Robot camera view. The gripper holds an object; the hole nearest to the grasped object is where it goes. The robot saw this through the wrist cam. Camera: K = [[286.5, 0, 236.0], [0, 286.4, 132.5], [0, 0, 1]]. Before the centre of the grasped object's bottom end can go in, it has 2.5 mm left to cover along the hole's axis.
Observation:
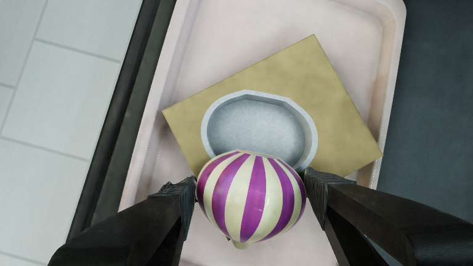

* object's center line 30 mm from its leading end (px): (254, 207)
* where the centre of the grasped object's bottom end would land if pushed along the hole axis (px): (249, 192)
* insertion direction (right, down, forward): [-0.02, 0.10, 1.00]
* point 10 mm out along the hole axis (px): (261, 135)
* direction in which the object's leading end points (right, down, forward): [-0.02, 0.00, 1.00]
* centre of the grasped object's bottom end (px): (249, 193)
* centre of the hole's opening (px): (259, 137)
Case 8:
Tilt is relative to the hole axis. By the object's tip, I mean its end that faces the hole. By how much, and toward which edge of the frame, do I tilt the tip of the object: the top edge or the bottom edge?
5.3° toward the bottom edge
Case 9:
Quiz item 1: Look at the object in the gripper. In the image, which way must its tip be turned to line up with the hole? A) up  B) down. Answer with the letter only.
B
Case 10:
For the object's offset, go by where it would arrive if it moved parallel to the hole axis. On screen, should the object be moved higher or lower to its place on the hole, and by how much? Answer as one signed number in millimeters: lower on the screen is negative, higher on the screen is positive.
+30 mm
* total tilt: 5.3°
